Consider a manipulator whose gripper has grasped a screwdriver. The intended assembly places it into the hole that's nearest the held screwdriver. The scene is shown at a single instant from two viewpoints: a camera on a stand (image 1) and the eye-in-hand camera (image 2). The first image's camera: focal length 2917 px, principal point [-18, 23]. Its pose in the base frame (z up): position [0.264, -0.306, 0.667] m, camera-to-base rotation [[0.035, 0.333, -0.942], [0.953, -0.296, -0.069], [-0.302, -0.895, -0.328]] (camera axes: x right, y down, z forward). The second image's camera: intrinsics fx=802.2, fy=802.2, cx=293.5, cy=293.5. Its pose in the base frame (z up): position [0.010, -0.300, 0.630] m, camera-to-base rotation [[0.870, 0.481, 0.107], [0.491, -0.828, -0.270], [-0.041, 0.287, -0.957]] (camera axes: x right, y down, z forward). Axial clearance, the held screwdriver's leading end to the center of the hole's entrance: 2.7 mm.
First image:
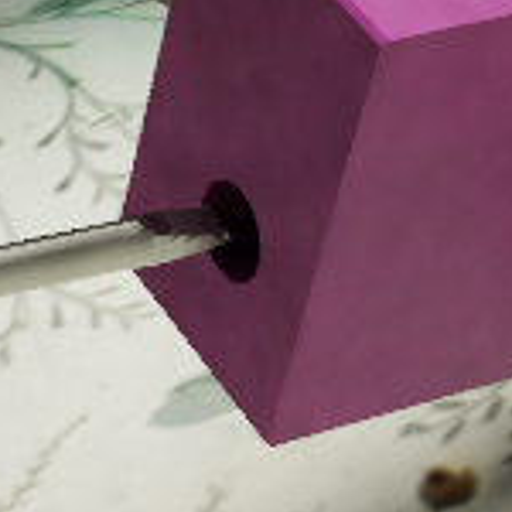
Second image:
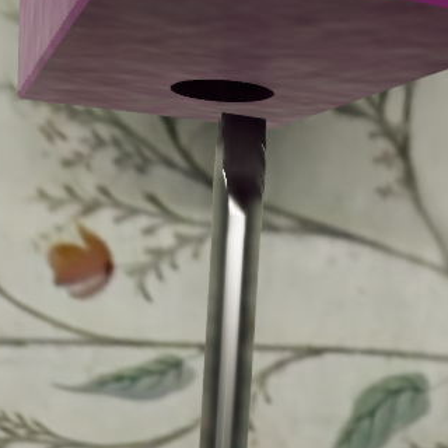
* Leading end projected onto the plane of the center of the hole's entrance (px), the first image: [242, 218]
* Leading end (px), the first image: [219, 223]
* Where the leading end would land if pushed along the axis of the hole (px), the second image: [244, 88]

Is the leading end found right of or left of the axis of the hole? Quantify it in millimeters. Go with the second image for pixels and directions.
Right, 2.1 mm

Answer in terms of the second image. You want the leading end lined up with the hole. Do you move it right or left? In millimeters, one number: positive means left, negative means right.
2.1
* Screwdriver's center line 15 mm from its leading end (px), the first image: [83, 253]
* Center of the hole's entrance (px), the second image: [222, 91]
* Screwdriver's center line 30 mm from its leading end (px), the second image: [225, 419]
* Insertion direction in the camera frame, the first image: [0.88, -0.17, 0.45]

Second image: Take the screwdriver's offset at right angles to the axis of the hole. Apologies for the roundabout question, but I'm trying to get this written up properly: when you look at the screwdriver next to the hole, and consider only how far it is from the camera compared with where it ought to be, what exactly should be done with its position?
Move it farther from the camera

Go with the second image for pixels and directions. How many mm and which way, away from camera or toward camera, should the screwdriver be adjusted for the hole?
2.2 mm away from the camera.
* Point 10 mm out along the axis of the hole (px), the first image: [143, 252]
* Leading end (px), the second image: [243, 116]

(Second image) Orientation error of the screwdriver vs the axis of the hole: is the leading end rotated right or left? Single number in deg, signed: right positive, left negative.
1

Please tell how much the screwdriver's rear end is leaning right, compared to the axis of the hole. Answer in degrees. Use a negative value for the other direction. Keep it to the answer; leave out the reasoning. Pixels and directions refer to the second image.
-1
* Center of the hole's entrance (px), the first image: [230, 231]

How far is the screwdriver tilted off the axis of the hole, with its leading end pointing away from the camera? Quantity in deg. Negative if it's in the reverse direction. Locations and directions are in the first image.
-1

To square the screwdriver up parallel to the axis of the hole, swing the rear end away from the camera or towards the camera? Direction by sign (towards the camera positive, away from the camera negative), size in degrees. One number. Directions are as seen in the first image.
1
